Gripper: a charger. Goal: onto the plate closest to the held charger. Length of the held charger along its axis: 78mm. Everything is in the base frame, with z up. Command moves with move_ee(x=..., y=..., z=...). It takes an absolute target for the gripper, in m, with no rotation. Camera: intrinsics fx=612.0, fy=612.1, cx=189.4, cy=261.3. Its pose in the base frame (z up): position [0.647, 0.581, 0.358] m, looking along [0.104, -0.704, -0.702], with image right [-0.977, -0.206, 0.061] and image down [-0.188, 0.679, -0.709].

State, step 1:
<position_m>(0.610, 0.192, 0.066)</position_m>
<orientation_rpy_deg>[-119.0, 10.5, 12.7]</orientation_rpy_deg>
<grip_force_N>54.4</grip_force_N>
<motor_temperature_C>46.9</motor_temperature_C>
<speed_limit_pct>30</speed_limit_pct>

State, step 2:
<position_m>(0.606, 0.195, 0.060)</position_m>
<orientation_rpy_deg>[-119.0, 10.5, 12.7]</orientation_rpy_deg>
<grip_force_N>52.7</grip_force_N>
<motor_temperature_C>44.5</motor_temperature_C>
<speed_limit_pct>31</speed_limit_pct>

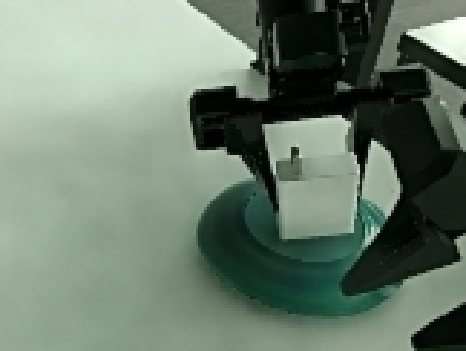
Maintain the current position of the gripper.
move_ee(x=0.606, y=0.195, z=0.060)
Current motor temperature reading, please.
44.5 C
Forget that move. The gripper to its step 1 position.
move_ee(x=0.610, y=0.192, z=0.066)
